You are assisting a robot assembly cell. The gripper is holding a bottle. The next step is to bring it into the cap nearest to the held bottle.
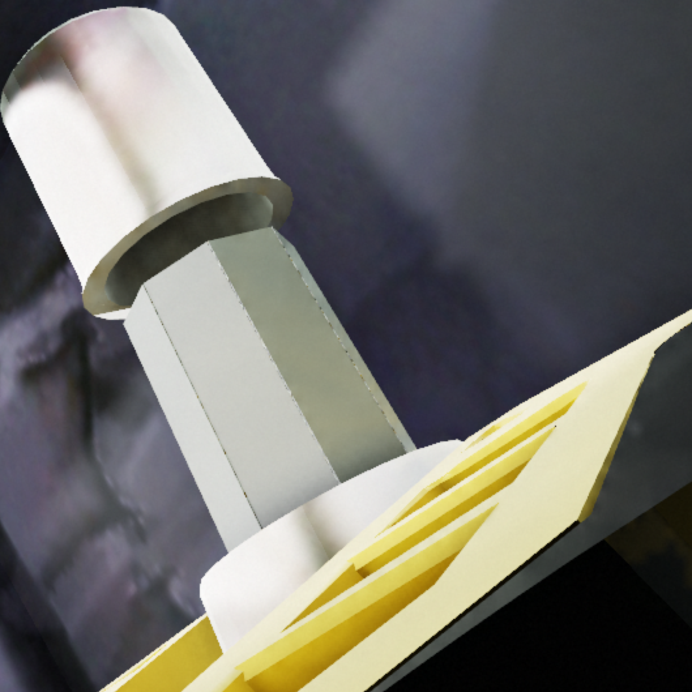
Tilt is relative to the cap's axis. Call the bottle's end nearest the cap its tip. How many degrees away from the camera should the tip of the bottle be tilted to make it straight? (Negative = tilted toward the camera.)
-3°
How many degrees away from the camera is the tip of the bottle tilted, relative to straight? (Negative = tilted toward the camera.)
3°
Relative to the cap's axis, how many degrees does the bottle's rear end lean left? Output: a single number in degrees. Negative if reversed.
1
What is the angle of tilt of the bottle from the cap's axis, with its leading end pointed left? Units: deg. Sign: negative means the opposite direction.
-1
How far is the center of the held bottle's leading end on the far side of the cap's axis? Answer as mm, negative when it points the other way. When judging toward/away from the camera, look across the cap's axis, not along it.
-4.5
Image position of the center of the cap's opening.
(190, 251)
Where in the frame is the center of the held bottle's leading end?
(209, 283)
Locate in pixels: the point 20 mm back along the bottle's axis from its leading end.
(319, 487)
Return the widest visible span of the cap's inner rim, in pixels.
189 px
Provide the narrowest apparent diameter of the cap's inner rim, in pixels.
73 px
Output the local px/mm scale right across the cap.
10.1
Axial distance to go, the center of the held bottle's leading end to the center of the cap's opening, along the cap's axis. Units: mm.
5.5 mm
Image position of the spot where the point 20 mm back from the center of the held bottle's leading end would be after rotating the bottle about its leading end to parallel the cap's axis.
(325, 486)
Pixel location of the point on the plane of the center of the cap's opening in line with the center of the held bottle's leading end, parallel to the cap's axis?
(182, 236)
